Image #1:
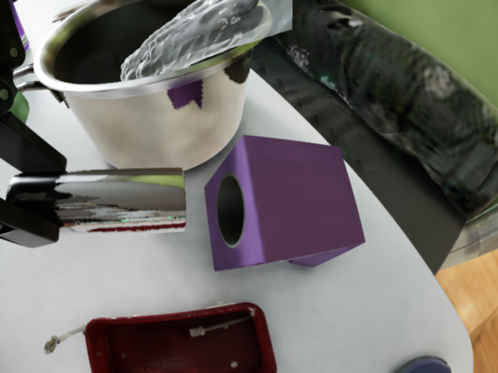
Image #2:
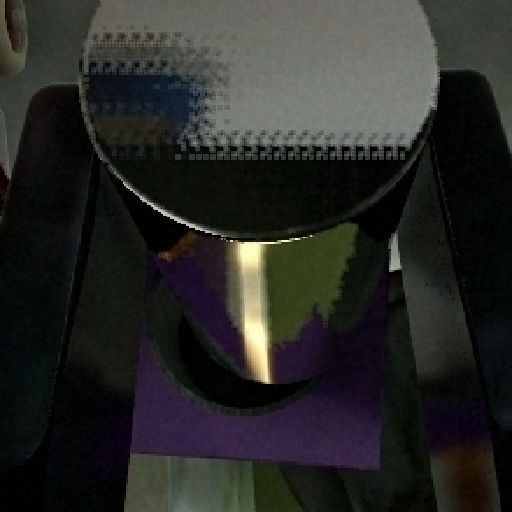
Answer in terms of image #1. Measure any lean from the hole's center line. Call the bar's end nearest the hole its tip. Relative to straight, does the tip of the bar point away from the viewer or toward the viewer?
toward

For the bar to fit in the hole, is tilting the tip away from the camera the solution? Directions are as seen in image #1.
Yes

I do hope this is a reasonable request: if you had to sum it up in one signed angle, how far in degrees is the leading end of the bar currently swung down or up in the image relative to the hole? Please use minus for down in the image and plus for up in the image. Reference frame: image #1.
+1.5°

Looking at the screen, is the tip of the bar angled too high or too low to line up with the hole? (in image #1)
Too high

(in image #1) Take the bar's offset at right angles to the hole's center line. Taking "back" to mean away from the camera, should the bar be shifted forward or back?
forward

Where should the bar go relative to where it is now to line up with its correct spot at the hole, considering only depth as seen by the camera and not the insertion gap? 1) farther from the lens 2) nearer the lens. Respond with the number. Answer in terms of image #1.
2

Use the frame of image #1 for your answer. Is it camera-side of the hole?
No.

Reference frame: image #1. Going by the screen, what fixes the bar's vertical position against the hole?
Bring it lower
